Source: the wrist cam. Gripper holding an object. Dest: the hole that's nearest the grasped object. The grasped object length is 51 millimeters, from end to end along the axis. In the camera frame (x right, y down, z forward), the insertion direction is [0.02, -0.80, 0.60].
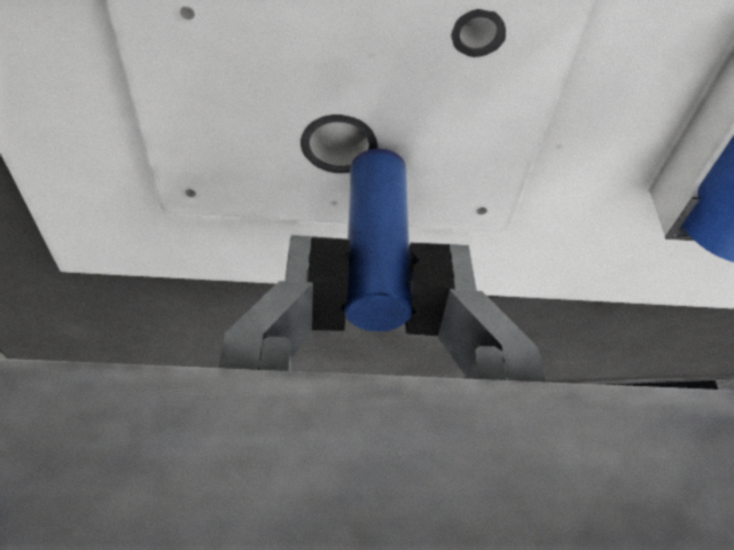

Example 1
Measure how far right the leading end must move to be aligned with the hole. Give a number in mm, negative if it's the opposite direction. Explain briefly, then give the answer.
Leading end at (378, 168), hole at (339, 145)
Gap along the axis ≈ 3.0 mm
Pushed straight in, it lands at (378, 161)
Its miss has a component of 39.8 px right
Scale that way ≈ 3.51 px/mm
Offset = 39.8 / 3.51 = 11.3 mm
Answer: -11.3
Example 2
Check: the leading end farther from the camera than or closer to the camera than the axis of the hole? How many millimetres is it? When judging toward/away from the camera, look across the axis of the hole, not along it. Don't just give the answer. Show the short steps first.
Leading end at (378, 168), hole at (339, 145)
Gap along the axis ≈ 3.0 mm
Pushed straight in, it lands at (378, 161)
Its miss has a component of 14.5 px farther from the camera
Scale that way ≈ 2.62 px/mm
Offset = 14.5 / 2.62 = 5.5 mm
Answer: Farther, 5.5 mm
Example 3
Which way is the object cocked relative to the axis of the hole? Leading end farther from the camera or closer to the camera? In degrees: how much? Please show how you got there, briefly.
Leading end at (378, 168)
50 mm back along its center line: (378, 312)
If it were straight, that would be at (377, 315)
The difference has a component of 2.6 px closer to the camera
At about 2.3 px/mm, that's 2.6 / 2.3 = 1.1 mm
Its tail end leans asin(1.1 / 50) = 1° that way, so its leading end points farther from the camera
Answer: Farther, 1°
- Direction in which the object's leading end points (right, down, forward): [0.01, -0.79, 0.62]
